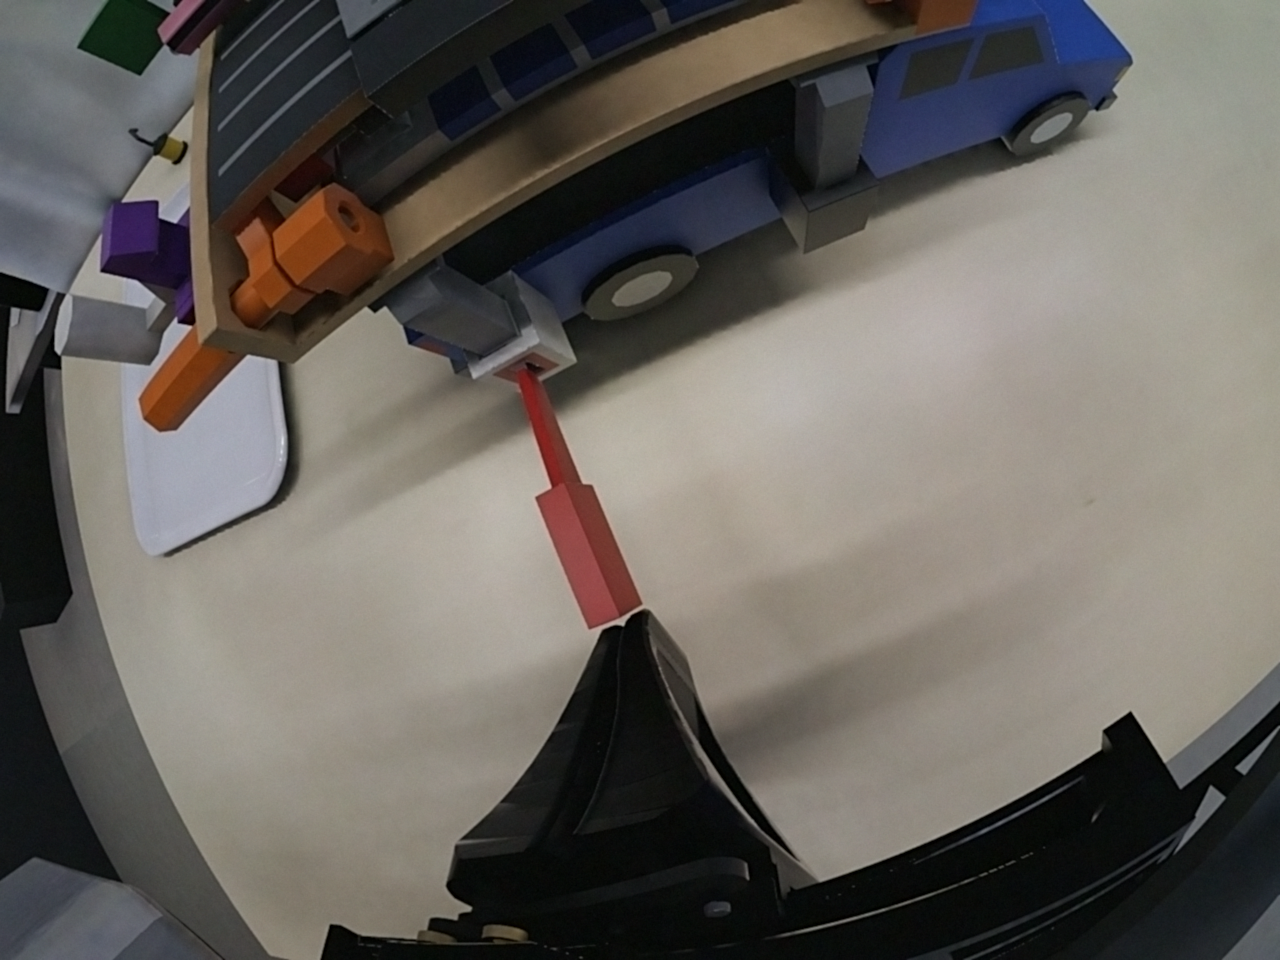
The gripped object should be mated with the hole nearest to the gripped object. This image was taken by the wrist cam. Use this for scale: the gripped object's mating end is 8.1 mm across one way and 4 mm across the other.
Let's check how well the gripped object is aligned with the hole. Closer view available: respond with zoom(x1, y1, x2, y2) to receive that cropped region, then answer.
zoom(460, 340, 600, 480)
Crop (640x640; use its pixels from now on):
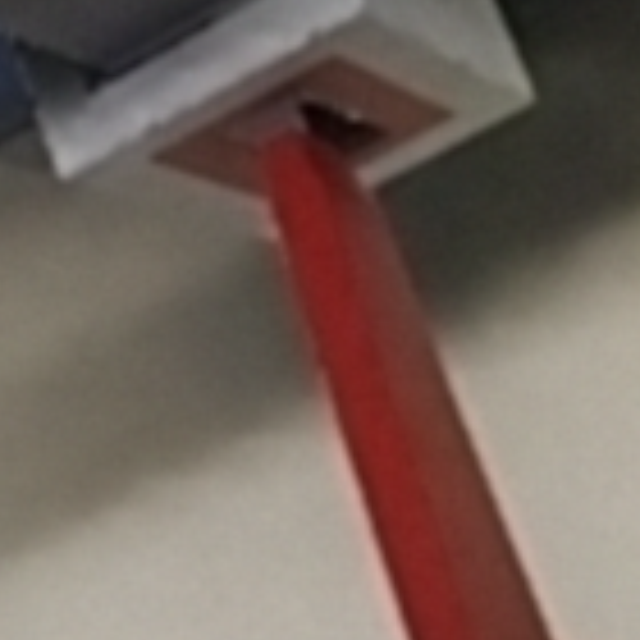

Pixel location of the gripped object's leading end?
[298, 141]

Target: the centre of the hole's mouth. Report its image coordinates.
[308, 134]

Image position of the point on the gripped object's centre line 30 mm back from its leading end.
[470, 578]

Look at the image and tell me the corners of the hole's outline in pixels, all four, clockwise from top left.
[229, 134], [297, 98], [382, 134], [319, 167]

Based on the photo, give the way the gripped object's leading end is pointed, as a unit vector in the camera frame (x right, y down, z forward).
[-0.39, -0.91, 0.16]

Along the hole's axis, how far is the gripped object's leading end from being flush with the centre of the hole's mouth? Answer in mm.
2.4 mm

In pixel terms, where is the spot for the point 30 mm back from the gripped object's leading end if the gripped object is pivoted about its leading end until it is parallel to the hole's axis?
[468, 588]

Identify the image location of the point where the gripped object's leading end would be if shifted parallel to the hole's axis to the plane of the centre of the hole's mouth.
[285, 107]

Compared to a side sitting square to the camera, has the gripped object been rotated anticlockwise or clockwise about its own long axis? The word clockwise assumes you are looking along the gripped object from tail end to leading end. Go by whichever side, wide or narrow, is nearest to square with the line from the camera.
anticlockwise

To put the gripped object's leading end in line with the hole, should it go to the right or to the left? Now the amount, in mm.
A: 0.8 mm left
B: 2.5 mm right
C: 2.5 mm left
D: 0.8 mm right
D

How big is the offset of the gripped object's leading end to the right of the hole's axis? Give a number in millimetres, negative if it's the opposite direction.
-0.8

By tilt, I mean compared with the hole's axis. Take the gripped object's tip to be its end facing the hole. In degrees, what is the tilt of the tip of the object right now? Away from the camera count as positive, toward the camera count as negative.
+5°

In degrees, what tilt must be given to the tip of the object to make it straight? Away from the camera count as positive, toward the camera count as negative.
-5°

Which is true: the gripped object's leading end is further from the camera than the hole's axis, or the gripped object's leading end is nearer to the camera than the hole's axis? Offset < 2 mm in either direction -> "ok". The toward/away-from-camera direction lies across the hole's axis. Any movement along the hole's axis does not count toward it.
nearer

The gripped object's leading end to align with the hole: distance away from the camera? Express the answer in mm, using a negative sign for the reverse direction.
6.4
